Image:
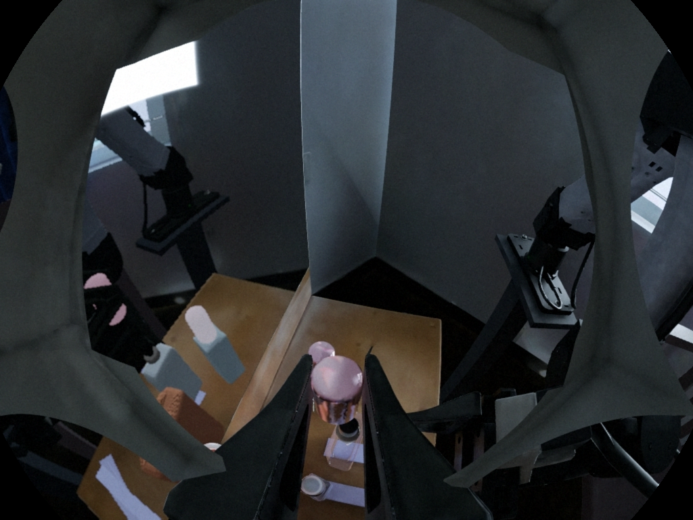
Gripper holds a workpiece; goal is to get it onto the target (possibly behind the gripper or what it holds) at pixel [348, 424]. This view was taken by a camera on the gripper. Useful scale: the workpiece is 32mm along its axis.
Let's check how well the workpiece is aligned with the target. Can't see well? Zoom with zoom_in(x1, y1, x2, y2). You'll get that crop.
zoom_in(290, 360, 400, 470)
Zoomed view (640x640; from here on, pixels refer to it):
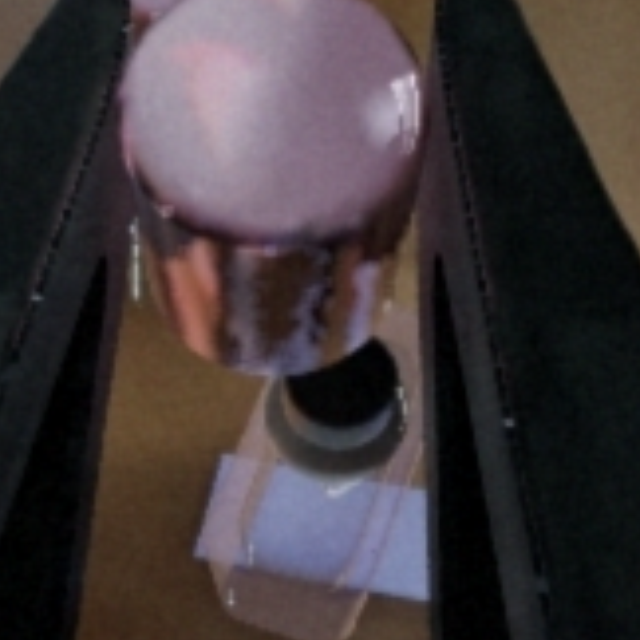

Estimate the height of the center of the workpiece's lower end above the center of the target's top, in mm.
41.7 mm

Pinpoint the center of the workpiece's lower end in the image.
[273, 261]

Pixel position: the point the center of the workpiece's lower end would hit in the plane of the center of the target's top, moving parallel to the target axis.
[274, 395]

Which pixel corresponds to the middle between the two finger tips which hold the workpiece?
[284, 22]

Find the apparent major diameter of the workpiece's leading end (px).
251 px

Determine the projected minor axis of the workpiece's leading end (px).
224 px

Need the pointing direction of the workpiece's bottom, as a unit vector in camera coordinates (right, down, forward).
[-0.03, 0.77, 0.63]

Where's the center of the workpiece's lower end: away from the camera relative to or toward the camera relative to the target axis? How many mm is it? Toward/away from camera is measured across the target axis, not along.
toward, 2.7 mm

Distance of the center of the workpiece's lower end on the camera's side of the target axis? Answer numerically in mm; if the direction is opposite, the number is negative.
2.7

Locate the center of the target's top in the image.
[341, 375]
